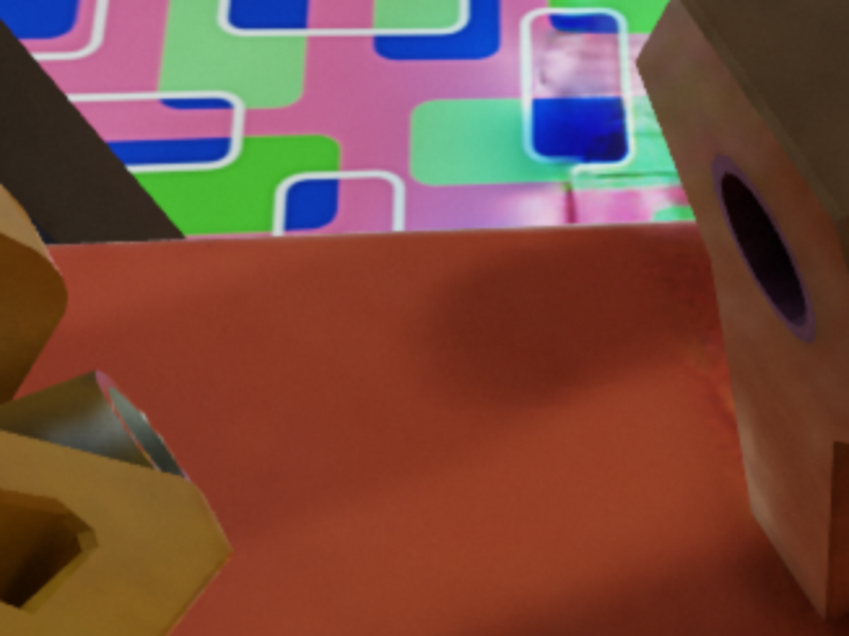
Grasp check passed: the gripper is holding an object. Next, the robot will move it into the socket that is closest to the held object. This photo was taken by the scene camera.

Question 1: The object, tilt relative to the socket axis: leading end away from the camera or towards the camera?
Away
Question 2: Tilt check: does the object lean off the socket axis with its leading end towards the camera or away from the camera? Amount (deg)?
Away, 2 deg
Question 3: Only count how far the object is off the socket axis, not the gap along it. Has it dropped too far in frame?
No
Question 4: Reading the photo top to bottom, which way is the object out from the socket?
Toward the top
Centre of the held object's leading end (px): (150,441)
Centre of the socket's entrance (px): (763,251)
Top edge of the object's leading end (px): (96,369)
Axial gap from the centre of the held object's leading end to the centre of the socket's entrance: 33.0 mm
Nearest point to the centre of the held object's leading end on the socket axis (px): (192,499)
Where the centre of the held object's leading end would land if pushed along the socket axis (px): (736,200)
